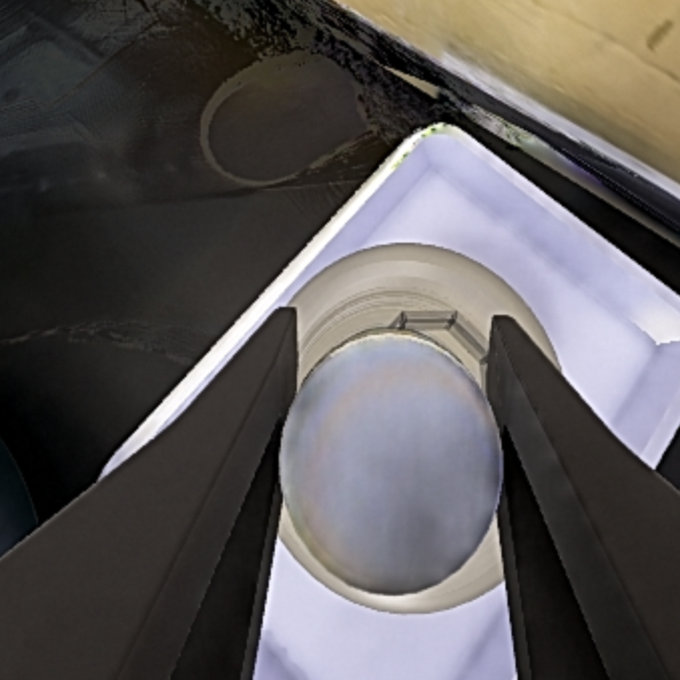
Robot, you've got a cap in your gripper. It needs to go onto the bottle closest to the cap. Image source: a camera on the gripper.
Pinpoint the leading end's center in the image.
(389, 444)
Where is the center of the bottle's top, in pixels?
(432, 384)
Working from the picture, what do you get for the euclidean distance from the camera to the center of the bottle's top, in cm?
13.0 cm
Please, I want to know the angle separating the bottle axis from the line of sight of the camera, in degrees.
6
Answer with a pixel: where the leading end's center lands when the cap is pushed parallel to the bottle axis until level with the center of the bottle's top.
(388, 443)
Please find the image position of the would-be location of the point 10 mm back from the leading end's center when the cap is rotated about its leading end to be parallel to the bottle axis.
(391, 444)
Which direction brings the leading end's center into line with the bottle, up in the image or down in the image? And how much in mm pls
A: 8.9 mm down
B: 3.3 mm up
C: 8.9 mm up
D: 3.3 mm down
C
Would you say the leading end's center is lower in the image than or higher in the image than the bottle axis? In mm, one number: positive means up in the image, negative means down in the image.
-8.9
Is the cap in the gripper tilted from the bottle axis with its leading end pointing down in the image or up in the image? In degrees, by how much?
4 degrees up
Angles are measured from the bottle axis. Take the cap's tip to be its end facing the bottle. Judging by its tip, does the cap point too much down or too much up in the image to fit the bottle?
up
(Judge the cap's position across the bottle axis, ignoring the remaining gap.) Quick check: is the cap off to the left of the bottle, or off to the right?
It's off to the left.
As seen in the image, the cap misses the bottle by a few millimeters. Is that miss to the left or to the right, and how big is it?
To the left, 7.7 mm
